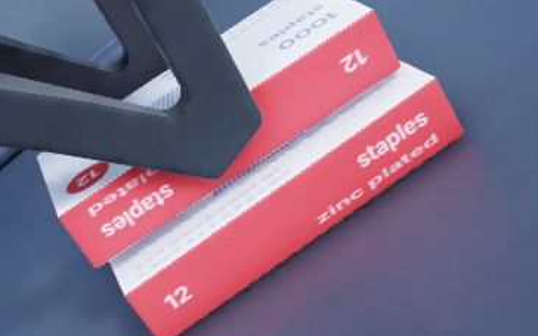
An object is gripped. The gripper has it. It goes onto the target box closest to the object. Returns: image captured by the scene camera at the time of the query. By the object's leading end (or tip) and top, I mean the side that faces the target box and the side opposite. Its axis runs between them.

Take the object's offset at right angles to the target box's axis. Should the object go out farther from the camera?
No
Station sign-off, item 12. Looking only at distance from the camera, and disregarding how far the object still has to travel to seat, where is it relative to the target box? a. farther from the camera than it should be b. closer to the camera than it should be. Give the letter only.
a
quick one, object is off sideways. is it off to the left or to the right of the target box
to the left
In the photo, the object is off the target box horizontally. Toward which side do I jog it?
The right side
